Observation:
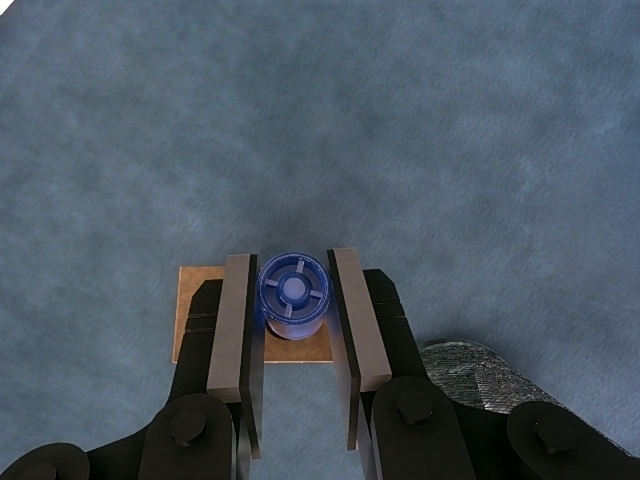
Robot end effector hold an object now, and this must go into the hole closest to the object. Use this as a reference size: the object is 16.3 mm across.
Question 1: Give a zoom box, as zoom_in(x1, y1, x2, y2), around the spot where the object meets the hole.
zoom_in(210, 240, 350, 380)
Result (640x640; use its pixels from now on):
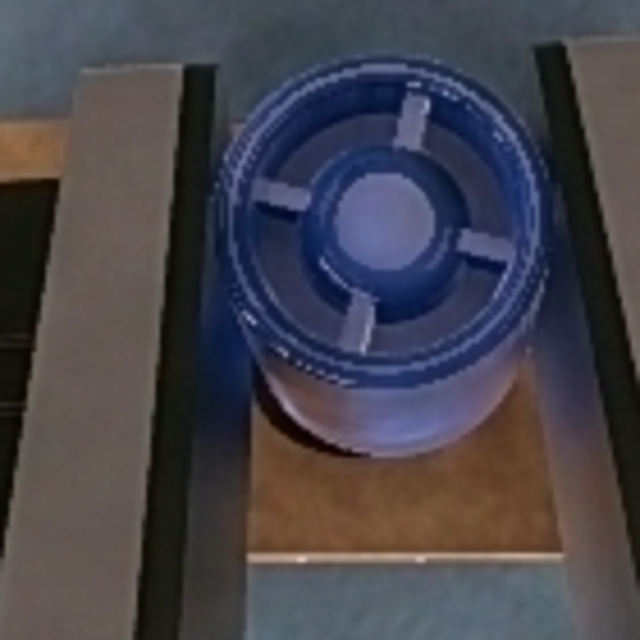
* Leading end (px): (391, 316)
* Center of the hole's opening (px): (358, 324)
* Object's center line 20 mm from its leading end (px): (386, 254)
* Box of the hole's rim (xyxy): [228, 196, 487, 457]
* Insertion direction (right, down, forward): [-0.05, 0.27, 0.96]
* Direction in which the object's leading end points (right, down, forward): [-0.04, 0.30, 0.95]
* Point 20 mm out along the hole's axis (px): (352, 286)
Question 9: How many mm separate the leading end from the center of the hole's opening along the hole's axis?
Can't tell exactly from nearly end-on: probably 14 to 29 mm. A look from the side would help.
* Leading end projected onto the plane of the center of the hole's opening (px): (392, 346)
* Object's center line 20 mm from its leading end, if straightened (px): (391, 269)
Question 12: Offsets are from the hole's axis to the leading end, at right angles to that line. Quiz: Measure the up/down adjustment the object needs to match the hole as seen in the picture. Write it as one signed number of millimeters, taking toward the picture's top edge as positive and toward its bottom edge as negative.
+1 mm
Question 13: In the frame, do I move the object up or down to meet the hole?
up
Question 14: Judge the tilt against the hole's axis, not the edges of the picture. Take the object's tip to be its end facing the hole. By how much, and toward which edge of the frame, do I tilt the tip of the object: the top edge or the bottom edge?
2° toward the top edge
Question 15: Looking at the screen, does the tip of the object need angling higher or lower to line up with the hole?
Higher
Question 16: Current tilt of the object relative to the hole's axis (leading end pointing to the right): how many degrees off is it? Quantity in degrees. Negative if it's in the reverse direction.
1
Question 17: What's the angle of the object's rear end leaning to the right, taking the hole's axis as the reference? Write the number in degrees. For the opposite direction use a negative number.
-1
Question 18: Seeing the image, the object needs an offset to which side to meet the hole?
The left
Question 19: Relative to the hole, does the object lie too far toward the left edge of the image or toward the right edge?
It lies too far toward the right edge.
